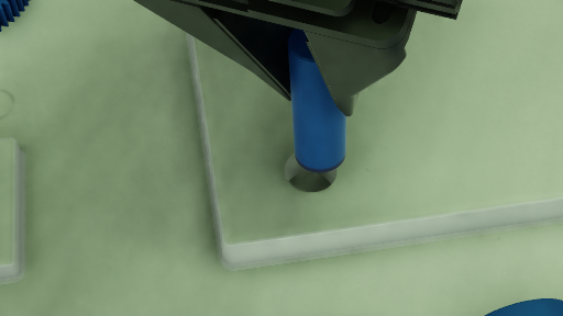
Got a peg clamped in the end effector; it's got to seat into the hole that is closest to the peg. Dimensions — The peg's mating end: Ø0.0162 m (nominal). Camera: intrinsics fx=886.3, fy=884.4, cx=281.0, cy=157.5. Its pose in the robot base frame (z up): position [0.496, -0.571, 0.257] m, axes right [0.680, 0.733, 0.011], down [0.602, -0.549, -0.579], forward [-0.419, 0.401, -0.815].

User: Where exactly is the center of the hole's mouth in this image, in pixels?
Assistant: (310, 170)
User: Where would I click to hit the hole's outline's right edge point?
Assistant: (336, 172)
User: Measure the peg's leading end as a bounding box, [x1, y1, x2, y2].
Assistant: [294, 133, 346, 173]
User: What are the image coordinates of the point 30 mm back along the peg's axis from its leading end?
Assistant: (318, 88)
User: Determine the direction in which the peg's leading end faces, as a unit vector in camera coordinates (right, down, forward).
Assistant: [0.06, 0.62, 0.78]
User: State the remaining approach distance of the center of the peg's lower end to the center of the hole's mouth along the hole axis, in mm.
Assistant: 11.5 mm
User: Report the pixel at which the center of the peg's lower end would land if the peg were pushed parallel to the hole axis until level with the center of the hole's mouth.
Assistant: (318, 174)
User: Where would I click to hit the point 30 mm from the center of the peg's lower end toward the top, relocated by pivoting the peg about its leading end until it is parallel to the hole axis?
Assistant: (325, 91)
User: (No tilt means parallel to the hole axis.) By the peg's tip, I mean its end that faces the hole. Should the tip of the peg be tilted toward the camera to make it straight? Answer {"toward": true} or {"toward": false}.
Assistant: {"toward": false}
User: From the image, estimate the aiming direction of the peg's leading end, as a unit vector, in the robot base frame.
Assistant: [0.08, 0.02, -1.00]
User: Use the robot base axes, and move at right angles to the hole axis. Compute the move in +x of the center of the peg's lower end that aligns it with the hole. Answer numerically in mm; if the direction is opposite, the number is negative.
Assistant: -2.8
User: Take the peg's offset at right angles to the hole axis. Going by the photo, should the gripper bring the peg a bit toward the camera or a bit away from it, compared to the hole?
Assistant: A bit away from the camera, 1.3 mm.
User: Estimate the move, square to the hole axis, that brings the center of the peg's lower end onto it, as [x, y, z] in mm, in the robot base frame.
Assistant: [-2.8, -0.8, 0.0]
